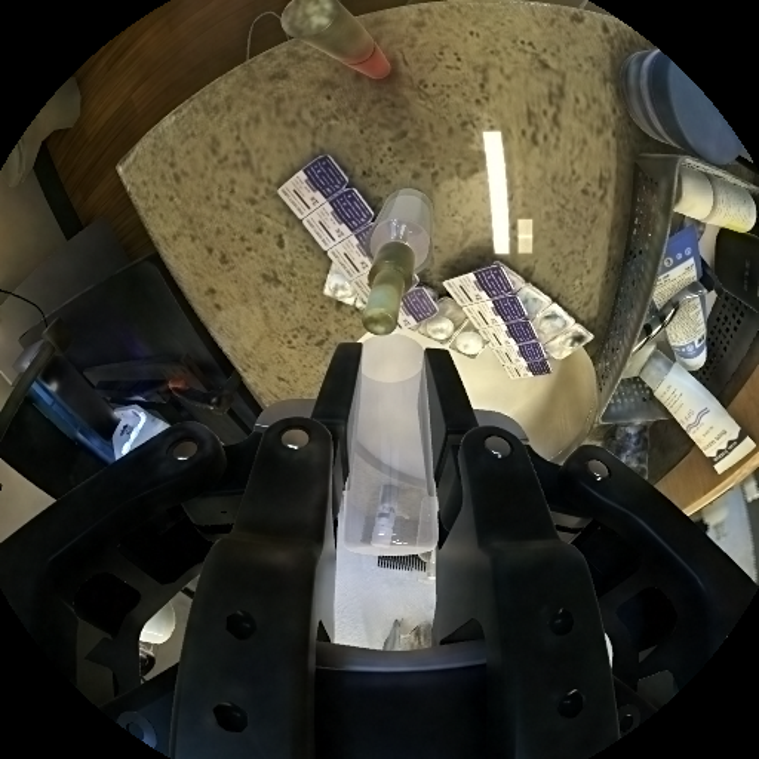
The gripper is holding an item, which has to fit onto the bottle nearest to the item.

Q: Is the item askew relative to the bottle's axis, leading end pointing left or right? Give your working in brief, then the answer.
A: Leading end at x=390, y=359
50 mm back along its center line: x=389, y=531
If it were straight, that would be at x=355, y=528
The difference has a component of 33.6 px right
At about 4.73 px/mm, that's 33.6 / 4.73 = 7.1 mm
Its back end leans asin(7.1 / 50) = 8° that way, so its leading end points left
Answer: Left
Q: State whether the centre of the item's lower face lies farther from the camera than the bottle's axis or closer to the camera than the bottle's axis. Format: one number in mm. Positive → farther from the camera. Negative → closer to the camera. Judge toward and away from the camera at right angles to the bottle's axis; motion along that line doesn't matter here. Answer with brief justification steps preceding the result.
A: Leading end at x=390, y=359, bottle at x=378, y=323
Gap along the axis ≈ 14.0 mm
Pushed straight on, it lands at x=395, y=330
Its miss has a component of 2.5 px farther from the camera
Scale that way ≈ 2.3 px/mm
Offset = 2.5 / 2.3 = 1.1 mm
Answer: 1.1
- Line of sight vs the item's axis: 45°
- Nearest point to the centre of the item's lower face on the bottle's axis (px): x=371, y=352
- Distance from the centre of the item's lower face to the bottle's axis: 6.1 mm
